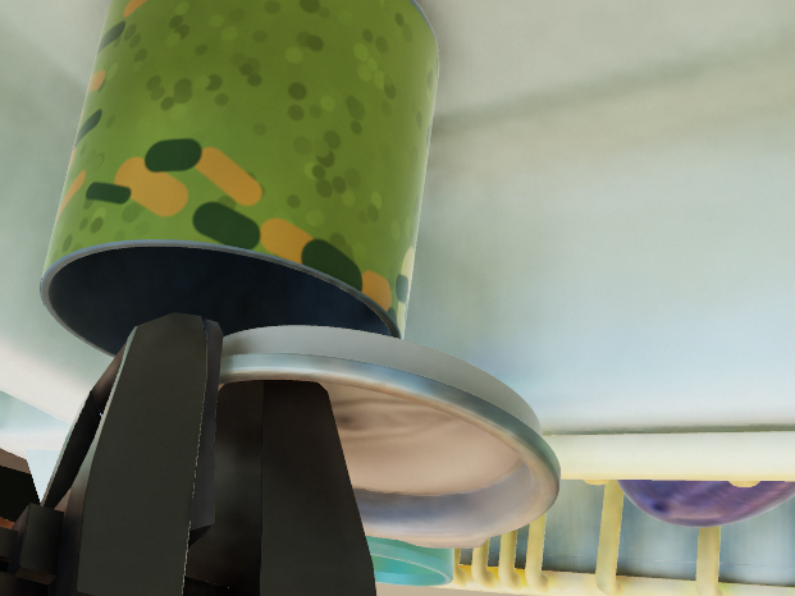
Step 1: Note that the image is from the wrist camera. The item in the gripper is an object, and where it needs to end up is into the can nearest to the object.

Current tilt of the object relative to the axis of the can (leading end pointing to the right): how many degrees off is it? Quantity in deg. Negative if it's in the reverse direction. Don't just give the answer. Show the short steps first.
Leading end at (355,416)
10 mm back along its center line: (344,471)
If it were straight, that would be at (347,474)
The difference has a component of 3.8 px to the left
At about 6.27 px/mm, that's 3.8 / 6.27 = 0.6 mm
Its back end leans asin(0.6 / 10) = 3° that way, so its leading end points to the right
Final answer: 3
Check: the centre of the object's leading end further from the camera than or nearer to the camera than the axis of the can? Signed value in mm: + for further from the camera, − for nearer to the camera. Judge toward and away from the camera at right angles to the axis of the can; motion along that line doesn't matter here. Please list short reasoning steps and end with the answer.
Leading end at (355,416), can at (216,329)
Gap along the axis ≈ 12.6 mm
Pushed straight in, it lands at (365,346)
Its miss has a component of 5.0 px nearer to the camera
Scale that way ≈ 2.21 px/mm
Offset = 5.0 / 2.21 = 2.3 mm
Final answer: -2.3
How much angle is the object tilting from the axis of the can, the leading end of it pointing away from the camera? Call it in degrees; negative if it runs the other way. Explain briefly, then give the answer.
Leading end at (355,416)
10 mm back along its center line: (344,471)
If it were straight, that would be at (347,474)
The difference has a component of 1.7 px nearer to the camera
At about 1.68 px/mm, that's 1.7 / 1.68 = 1.0 mm
Its back end leans asin(1.0 / 10) = 6° that way, so its leading end points further from the camera
Final answer: 6
